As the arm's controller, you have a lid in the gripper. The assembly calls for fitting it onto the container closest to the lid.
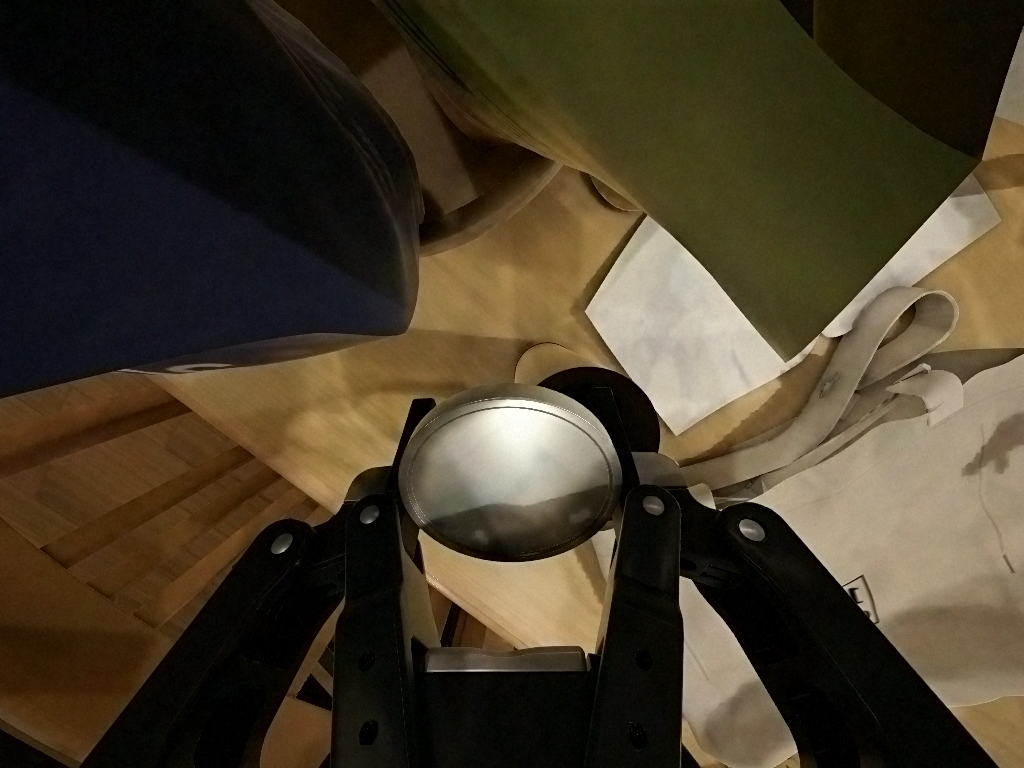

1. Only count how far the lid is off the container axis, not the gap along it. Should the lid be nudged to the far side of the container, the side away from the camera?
Yes
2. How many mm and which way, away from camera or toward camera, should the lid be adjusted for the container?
8.6 mm away from the camera.
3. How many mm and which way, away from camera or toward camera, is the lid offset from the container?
8.6 mm toward the camera.
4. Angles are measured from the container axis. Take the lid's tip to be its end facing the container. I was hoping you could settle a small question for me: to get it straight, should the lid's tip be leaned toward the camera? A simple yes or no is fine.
No
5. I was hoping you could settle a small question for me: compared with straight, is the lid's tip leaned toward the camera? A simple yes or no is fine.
Yes
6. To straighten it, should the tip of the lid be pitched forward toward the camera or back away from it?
The tip should be pitched back away from the camera.
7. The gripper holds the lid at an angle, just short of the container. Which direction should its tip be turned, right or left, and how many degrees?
Left, 4.2 degrees
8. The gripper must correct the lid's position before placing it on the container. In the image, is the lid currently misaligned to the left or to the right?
To the left
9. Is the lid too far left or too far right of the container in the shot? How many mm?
Left, 25.0 mm
